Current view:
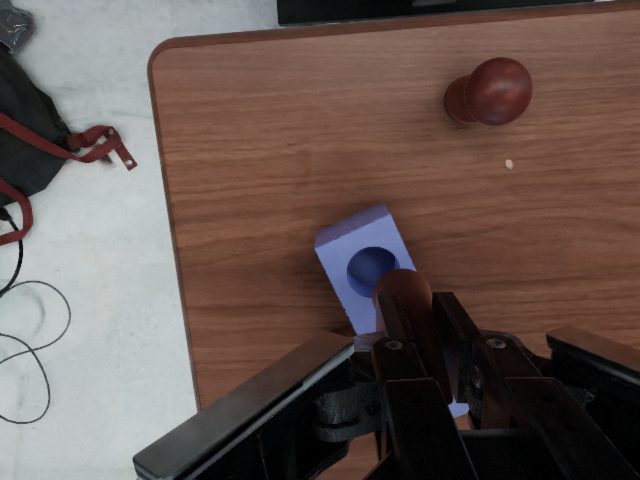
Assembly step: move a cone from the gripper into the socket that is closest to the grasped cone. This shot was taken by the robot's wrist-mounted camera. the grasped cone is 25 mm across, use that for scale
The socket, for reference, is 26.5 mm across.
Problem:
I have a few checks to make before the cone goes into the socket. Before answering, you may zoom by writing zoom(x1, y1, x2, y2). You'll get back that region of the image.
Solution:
zoom(320, 220, 540, 440)
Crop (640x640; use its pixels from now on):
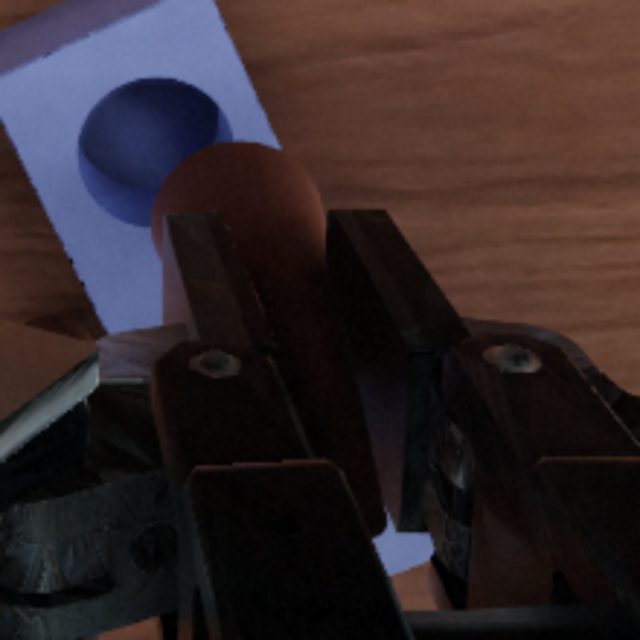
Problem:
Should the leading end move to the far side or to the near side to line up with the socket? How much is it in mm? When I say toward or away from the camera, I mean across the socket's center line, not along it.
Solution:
Near side, 4 mm
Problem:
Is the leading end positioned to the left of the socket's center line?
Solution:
No
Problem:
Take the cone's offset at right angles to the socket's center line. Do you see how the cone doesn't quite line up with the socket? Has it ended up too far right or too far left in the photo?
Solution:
It's ended up too far right.
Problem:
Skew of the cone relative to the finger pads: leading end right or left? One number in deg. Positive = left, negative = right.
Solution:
0.0
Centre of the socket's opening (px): (155, 153)
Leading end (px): (236, 223)
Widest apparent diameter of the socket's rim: 158 px
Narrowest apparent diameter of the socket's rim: 150 px
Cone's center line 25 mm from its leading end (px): (267, 294)
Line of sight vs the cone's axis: 22.8°
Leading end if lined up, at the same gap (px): (174, 219)
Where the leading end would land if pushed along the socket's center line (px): (209, 156)
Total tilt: 1.2°
